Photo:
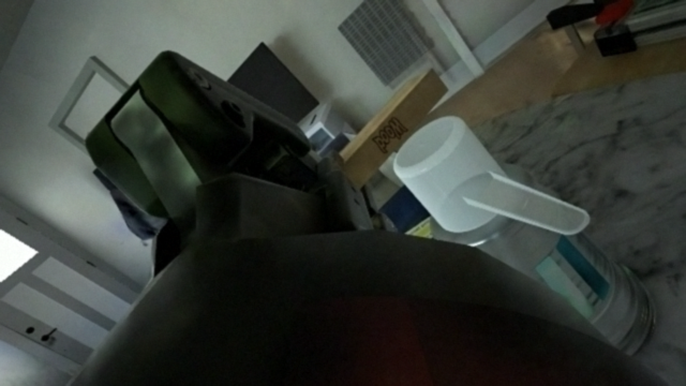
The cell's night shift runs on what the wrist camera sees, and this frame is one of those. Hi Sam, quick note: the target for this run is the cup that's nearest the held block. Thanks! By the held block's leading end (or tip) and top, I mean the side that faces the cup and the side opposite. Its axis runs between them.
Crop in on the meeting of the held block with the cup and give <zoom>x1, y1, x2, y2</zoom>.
<zoom>320, 60, 540, 280</zoom>
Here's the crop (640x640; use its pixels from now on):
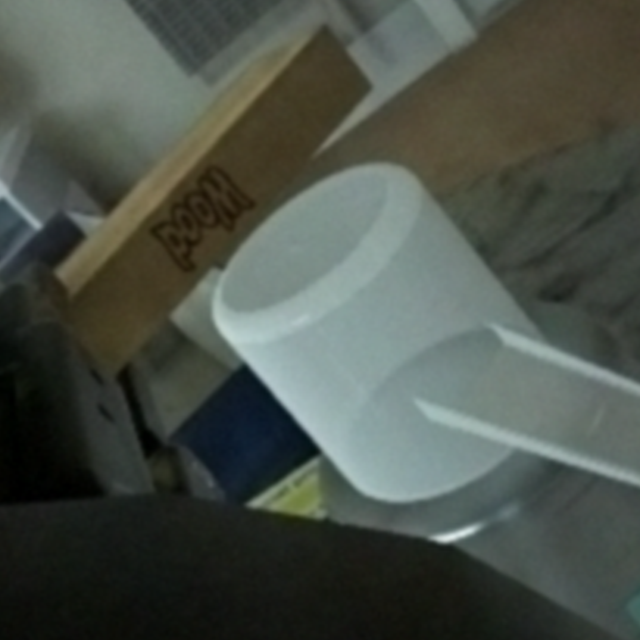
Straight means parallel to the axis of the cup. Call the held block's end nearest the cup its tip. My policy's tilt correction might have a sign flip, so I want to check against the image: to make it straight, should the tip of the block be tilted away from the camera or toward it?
The tip should be tilted away from the camera.
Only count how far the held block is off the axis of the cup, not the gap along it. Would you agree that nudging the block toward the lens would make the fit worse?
Yes
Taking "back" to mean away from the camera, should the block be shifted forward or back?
back
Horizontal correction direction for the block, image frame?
right
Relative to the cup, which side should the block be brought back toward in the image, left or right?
Right
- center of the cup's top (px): (300, 239)
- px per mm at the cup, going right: 5.6
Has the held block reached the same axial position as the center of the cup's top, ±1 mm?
no
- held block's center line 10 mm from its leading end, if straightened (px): (174, 200)
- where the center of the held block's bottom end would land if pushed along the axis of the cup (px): (250, 287)
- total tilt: 4 degrees
